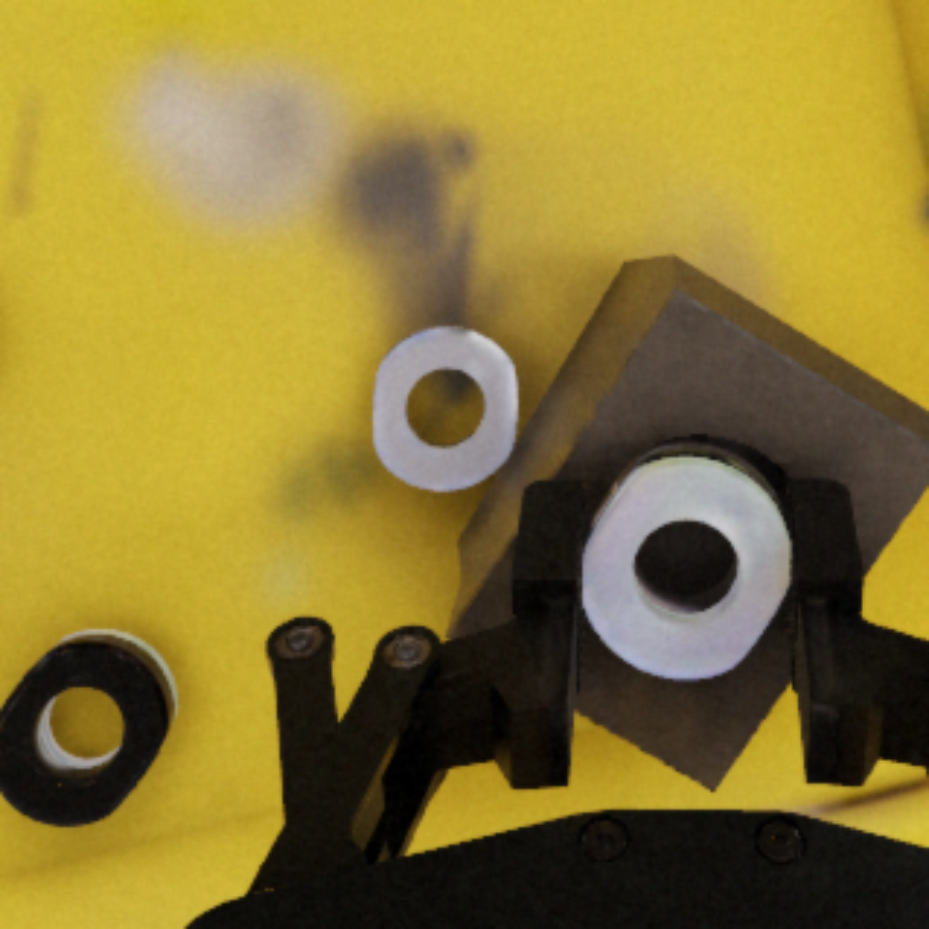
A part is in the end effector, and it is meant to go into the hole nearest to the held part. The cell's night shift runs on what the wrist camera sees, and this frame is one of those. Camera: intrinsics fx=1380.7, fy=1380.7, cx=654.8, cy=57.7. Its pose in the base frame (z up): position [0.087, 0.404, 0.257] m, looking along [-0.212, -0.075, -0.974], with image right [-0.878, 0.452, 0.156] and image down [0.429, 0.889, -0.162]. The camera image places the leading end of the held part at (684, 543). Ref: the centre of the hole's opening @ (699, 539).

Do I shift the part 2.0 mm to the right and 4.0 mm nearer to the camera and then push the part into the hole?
Not yet. That move goes the wrong way. Swing the part's rear end 7 deg further from the camera, pivoting on its leading end. Move the part 2.0 mm to the right and 4.0 mm further from the camera. Then slide it straight in.
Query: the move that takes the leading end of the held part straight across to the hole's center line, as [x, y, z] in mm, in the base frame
[-0.4, 4.4, -0.8]
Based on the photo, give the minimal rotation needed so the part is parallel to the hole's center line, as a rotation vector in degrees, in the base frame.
[-6, 3, 1]
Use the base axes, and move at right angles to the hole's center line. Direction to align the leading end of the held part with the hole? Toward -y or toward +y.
+y
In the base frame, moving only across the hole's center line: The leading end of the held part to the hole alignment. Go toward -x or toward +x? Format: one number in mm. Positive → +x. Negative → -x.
-0.4
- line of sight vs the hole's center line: 28 deg
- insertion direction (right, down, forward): [0.01, -0.15, 0.99]
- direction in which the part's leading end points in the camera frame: [0.00, -0.03, 1.00]
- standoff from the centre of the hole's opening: 8.6 mm
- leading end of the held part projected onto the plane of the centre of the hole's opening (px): (684, 512)
